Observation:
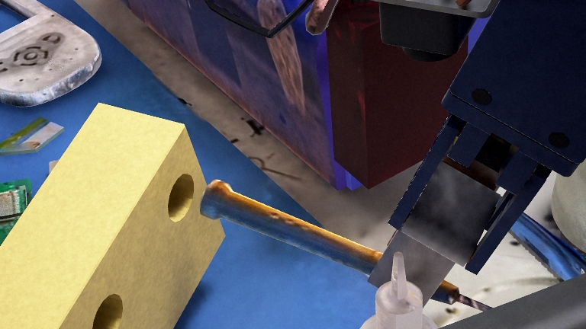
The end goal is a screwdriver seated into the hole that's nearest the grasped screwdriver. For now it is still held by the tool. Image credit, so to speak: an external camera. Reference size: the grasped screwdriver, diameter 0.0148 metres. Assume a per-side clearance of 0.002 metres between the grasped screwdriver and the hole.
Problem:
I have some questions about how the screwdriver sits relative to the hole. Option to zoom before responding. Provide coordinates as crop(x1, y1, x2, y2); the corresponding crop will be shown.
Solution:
crop(150, 70, 390, 310)
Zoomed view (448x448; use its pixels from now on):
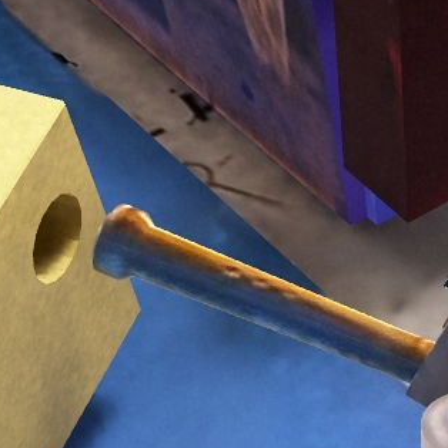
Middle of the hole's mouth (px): x=57, y=238
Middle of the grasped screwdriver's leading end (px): x=104, y=235
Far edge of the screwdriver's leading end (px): x=115, y=237
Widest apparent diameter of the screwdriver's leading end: 74 px
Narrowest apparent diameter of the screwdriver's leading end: 22 px
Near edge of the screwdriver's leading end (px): x=93, y=232
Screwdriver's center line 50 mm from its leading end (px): x=329, y=325
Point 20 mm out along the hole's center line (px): x=144, y=262
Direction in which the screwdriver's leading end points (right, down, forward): [-0.91, -0.35, 0.24]
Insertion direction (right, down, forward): [-0.90, -0.23, 0.38]
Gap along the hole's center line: 7.7 mm
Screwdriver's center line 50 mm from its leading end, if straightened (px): x=328, y=297
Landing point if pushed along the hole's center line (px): x=71, y=226

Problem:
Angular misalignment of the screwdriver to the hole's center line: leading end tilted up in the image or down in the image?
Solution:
Up

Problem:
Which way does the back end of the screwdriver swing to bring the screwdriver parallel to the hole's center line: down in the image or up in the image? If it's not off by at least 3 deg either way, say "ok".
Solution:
Up

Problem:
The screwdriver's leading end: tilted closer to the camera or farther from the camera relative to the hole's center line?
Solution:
Closer

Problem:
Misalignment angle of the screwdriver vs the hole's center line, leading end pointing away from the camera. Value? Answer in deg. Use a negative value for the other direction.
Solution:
-9

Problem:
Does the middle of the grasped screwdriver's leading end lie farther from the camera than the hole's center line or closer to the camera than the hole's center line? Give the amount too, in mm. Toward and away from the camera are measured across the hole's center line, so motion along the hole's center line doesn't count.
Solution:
Farther, 4.6 mm

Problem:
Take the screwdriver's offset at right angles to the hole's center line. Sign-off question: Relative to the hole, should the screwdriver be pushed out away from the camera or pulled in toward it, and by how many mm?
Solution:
In toward the camera, 4.6 mm
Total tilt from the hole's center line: 11 deg
